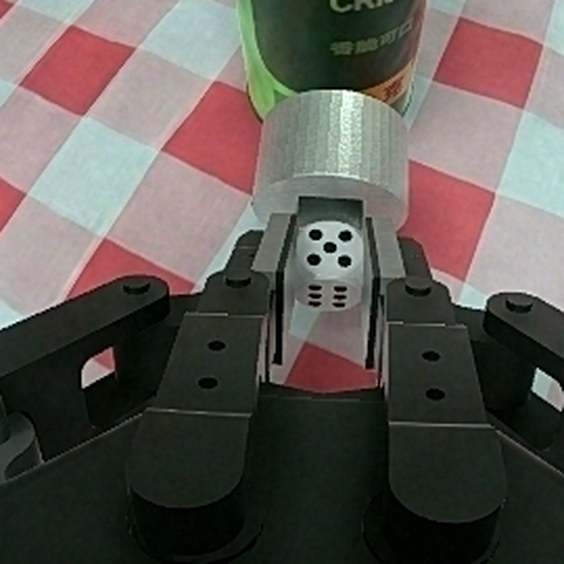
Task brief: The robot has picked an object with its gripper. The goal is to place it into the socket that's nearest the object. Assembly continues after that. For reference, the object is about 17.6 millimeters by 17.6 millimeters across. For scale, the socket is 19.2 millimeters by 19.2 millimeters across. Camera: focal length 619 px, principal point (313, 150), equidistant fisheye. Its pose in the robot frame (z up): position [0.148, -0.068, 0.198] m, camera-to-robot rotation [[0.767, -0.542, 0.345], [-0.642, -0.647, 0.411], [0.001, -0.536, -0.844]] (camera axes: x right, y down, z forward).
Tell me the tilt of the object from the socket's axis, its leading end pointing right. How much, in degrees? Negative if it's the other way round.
-1

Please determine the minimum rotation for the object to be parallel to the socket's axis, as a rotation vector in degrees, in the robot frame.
[7, -7, -1]

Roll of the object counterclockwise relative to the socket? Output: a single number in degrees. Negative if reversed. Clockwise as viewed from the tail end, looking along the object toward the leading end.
0

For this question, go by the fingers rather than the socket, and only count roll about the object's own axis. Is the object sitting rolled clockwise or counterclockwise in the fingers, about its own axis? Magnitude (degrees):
0°

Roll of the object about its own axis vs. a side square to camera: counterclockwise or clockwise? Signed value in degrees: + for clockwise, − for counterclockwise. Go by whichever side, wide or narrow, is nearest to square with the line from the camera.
0

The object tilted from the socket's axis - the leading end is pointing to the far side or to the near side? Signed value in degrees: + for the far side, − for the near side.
+10

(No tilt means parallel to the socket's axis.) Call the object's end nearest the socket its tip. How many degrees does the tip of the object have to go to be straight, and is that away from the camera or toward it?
10°, toward the camera

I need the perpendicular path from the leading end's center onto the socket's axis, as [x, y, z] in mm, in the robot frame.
[-0.5, 0.5, -1.7]
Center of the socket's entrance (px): (329, 214)
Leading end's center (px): (330, 238)
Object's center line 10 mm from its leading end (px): (328, 270)
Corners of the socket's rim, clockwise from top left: (293, 195), (367, 199), (362, 231), (295, 226)
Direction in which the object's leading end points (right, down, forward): [0.06, -0.74, 0.67]
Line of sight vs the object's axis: 56°
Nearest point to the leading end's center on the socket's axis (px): (327, 240)
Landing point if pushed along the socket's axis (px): (332, 211)
